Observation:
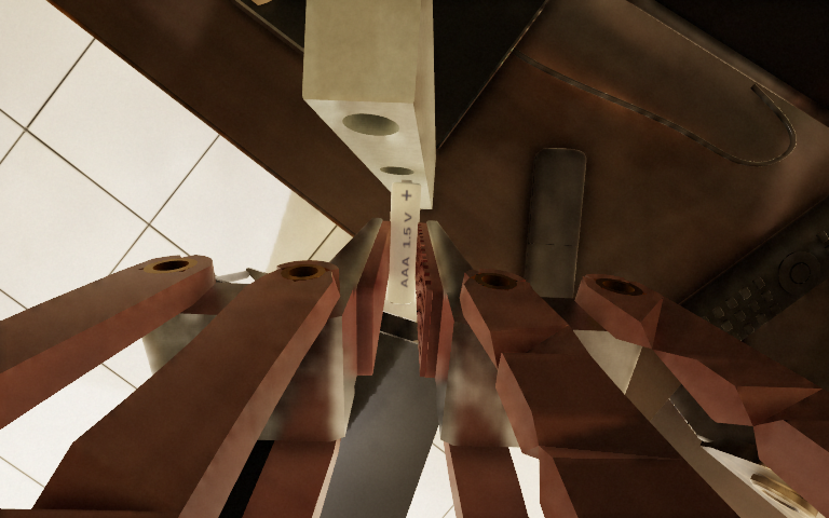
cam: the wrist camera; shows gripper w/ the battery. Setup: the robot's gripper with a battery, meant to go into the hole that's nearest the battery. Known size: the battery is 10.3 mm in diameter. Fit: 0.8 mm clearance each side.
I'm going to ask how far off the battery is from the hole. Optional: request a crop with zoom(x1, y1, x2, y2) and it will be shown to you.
zoom(320, 120, 500, 300)
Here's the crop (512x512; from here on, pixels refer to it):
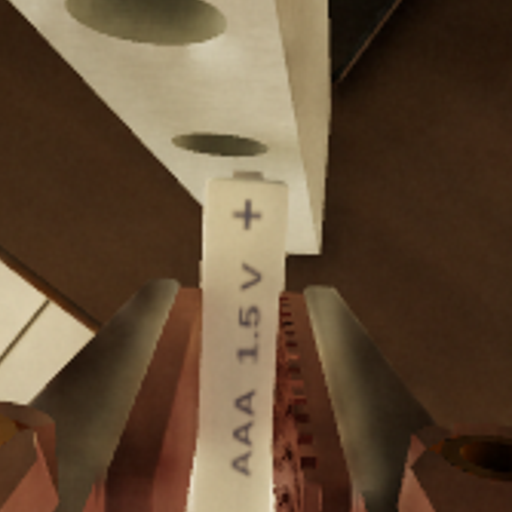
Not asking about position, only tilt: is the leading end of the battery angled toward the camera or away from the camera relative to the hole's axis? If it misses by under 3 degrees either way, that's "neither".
toward
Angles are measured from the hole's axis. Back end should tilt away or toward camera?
toward
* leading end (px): (248, 171)
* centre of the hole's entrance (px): (220, 145)
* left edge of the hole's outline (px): (171, 141)
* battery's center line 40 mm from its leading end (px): (232, 483)
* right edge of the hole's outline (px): (269, 149)
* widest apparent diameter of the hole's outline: 98 px
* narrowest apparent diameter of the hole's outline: 22 px
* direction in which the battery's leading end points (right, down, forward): [0.06, -0.98, -0.20]
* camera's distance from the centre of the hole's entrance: 10.9 cm
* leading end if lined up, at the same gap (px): (218, 170)
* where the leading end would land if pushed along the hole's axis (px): (250, 146)
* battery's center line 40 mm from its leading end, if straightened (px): (226, 493)
